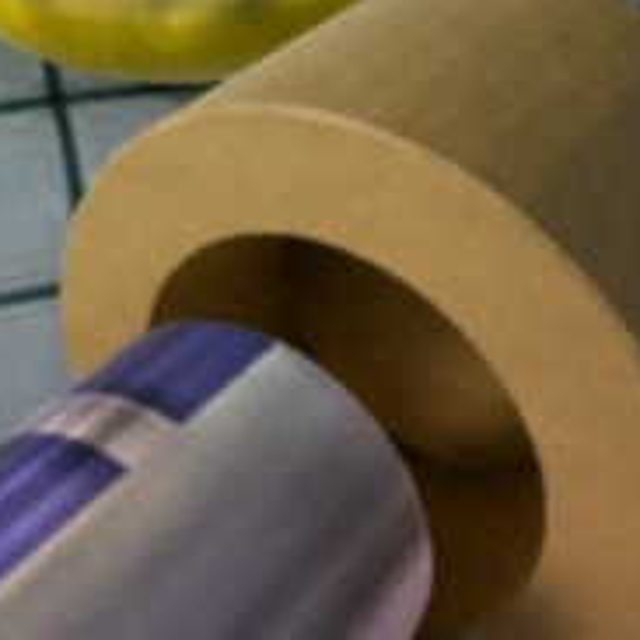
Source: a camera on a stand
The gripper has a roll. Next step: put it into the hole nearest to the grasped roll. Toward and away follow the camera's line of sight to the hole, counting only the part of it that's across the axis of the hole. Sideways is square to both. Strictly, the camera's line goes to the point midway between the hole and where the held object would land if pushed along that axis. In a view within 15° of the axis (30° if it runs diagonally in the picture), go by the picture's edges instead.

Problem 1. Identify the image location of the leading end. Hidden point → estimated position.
(271, 476)
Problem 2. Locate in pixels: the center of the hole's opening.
(324, 438)
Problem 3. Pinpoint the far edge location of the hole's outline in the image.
(231, 535)
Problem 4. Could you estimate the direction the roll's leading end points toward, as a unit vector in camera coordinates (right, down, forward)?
[0.62, -0.38, 0.68]
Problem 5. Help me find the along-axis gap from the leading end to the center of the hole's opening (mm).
0.4
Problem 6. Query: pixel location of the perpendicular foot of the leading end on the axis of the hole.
(322, 441)
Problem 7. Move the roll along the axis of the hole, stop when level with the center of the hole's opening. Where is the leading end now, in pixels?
(273, 473)
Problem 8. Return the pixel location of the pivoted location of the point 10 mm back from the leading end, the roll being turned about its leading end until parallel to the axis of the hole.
(213, 536)
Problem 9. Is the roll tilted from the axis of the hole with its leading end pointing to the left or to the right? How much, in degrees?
1° right
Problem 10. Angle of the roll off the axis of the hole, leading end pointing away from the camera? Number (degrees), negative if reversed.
-1
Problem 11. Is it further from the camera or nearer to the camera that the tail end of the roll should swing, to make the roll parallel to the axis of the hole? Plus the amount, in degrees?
1° nearer
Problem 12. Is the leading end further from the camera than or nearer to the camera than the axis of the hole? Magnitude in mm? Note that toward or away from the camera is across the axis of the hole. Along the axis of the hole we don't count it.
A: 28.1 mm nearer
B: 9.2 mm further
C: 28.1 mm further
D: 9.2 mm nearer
B
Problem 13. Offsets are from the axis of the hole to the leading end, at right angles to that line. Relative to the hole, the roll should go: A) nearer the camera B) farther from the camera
A
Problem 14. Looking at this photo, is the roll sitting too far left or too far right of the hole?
It's sitting too far left.
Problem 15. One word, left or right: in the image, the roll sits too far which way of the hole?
left
